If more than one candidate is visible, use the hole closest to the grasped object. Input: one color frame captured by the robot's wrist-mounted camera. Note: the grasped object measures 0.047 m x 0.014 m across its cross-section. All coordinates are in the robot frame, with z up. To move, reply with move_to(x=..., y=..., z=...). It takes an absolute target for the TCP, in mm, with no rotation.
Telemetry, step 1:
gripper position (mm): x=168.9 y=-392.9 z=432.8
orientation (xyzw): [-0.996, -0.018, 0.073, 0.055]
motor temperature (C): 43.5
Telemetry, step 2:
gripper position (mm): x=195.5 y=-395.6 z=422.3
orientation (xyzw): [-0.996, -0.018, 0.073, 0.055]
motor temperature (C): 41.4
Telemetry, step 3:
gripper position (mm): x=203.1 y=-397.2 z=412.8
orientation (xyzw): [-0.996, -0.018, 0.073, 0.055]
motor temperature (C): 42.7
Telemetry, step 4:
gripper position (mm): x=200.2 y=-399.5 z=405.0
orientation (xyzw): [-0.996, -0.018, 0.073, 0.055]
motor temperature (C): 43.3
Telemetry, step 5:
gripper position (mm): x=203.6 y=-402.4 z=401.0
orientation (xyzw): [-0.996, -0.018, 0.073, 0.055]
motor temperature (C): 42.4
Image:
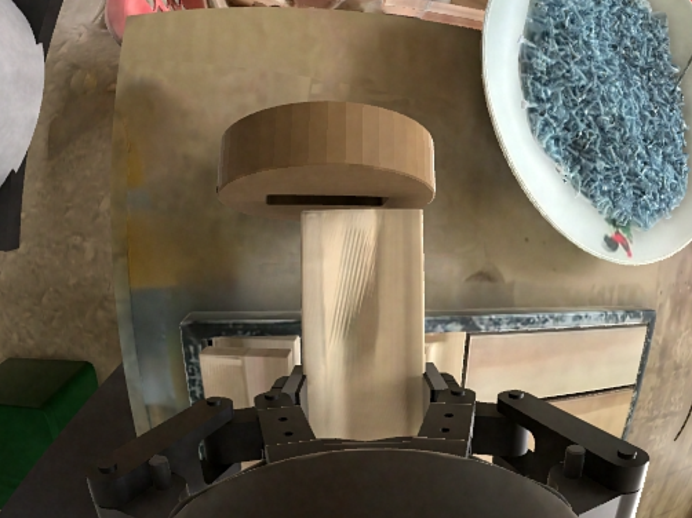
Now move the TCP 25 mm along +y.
move_to(x=203.6, y=-377.4, z=401.0)
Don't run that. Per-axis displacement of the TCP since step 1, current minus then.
x=34.7 y=-9.5 z=-31.8
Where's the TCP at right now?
x=203.6 y=-402.4 z=401.0
